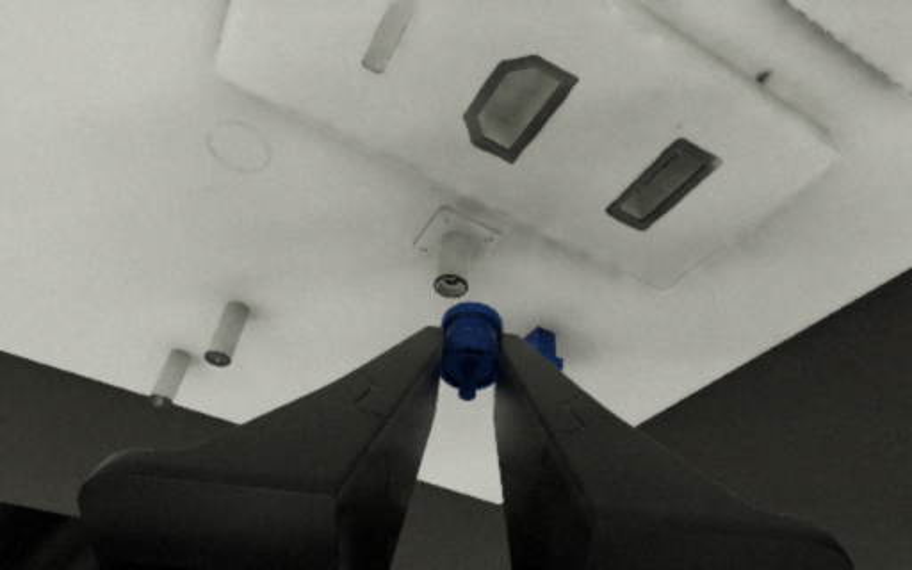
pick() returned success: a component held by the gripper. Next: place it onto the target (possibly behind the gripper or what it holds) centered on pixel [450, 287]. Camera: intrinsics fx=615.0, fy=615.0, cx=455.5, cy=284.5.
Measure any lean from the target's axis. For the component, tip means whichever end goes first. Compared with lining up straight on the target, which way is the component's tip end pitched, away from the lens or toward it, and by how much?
Away from the lens, 11.1°
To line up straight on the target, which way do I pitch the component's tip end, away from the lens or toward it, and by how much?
Toward the lens, 11.1°
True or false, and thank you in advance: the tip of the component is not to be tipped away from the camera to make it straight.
True
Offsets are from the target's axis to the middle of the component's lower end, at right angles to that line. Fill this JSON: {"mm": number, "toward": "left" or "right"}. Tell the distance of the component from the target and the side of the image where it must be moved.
{"mm": 6, "toward": "left"}
